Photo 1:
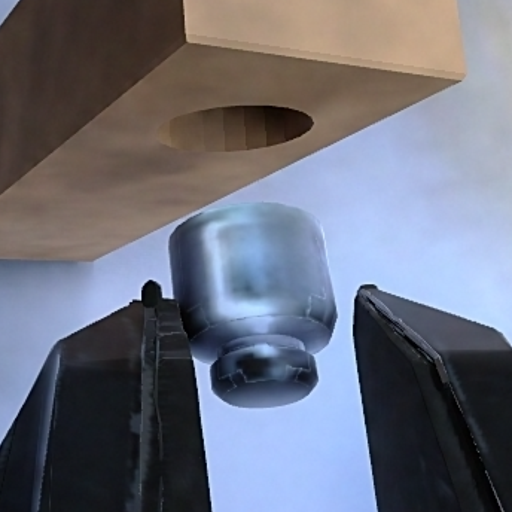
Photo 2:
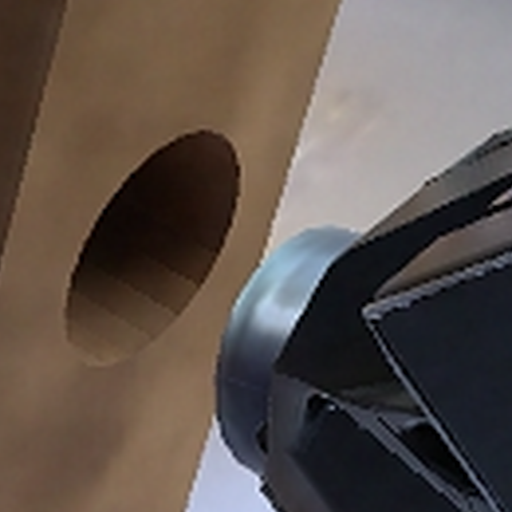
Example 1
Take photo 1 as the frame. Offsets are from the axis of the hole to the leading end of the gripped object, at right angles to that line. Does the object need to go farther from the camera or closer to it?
Closer to the camera, by 2.3 mm.
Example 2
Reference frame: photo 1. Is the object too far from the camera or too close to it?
Too far from the camera, by 2.3 mm.
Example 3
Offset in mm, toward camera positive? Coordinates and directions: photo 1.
-2.3 mm
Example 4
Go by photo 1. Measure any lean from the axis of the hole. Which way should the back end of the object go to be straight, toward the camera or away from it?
Away from the camera, by 16.6°.
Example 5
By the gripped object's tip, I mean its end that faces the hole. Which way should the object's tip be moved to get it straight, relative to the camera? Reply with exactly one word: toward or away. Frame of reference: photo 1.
toward
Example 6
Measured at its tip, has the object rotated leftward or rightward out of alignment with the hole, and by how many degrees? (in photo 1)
Leftward, 2.6°
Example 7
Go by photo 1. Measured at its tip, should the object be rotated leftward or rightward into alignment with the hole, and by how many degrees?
Rightward, 2.6°
